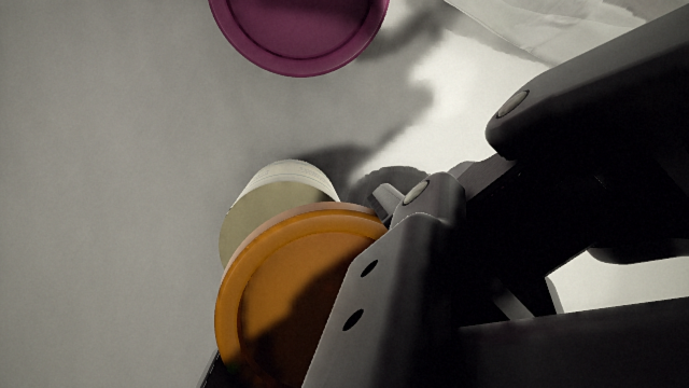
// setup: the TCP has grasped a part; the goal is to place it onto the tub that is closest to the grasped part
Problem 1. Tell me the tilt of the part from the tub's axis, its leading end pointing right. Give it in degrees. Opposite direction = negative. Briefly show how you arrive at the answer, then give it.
Leading end at [328, 306]
10 mm back along its center line: [333, 327]
If it were straight, that would be at [330, 328]
The difference has a component of 3.1 px right
At about 4.65 px/mm, that's 3.1 / 4.65 = 0.7 mm
Its tail end leans asin(0.7 / 10) = 4° that way, so its leading end points left
Answer: -4
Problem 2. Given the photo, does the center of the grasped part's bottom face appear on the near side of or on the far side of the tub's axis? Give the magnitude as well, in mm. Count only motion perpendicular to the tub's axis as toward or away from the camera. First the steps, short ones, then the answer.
Leading end at [328, 306], tub at [287, 247]
Gap along the axis ≈ 44.7 mm
Pushed straight on, it lands at [321, 240]
Its miss has a component of 5.7 px to the near side
Scale that way ≈ 2.96 px/mm
Offset = 5.7 / 2.96 = 1.9 mm
Answer: near side, 1.9 mm
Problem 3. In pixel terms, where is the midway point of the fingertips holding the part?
[328, 293]
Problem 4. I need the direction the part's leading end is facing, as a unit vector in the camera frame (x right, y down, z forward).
[-0.15, -0.23, 0.96]
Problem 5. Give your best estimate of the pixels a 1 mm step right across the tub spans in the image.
3.2
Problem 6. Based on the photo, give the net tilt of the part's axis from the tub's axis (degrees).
4 degrees
